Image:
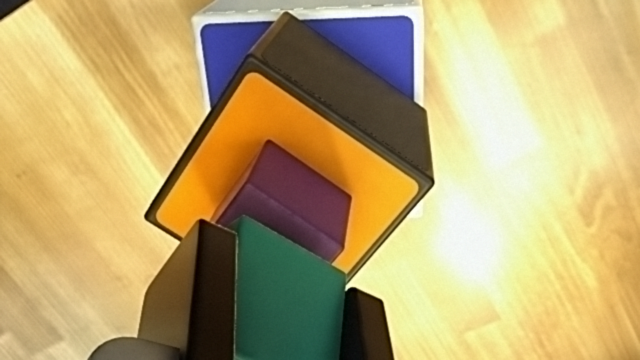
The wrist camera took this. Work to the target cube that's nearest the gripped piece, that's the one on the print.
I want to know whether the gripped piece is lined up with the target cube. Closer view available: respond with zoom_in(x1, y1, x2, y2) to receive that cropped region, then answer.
zoom_in(140, 10, 490, 360)
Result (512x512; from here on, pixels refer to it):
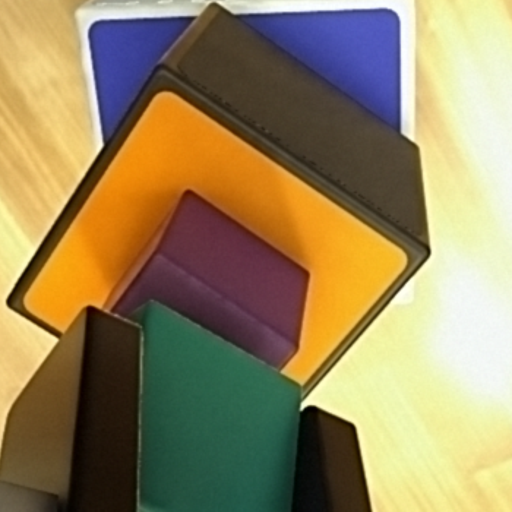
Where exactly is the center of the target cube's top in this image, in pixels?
(180, 361)
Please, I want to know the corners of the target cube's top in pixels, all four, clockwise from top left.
(154, 250), (302, 350), (204, 461), (64, 371)
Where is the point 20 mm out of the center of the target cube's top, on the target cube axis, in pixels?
(150, 445)
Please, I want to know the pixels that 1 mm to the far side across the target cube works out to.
5.8
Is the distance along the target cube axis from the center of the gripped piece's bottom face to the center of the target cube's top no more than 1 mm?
no
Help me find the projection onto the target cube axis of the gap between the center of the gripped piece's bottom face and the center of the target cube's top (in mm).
10.5
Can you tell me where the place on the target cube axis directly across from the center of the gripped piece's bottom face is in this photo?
(165, 402)
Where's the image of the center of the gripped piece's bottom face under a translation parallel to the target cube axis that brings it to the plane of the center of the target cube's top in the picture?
(187, 336)
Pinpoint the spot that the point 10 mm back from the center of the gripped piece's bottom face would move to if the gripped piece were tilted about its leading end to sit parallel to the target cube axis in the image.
(157, 420)
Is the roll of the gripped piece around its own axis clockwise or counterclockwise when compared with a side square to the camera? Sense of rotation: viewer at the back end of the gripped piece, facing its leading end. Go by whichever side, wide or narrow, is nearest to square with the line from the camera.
clockwise
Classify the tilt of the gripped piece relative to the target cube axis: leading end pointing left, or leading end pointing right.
left
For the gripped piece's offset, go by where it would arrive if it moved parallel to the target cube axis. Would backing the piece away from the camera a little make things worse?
No
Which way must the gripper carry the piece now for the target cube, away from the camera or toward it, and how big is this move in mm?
Away from the camera, 4.4 mm.
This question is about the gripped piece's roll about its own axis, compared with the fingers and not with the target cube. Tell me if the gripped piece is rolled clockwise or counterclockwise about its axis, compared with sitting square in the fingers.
clockwise
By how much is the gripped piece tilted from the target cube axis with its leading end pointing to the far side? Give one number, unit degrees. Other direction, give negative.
-24
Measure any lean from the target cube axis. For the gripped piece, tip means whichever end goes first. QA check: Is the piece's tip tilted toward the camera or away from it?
The tip is tilted 24° toward the camera.
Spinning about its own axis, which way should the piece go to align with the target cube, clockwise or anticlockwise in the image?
It should go anticlockwise.
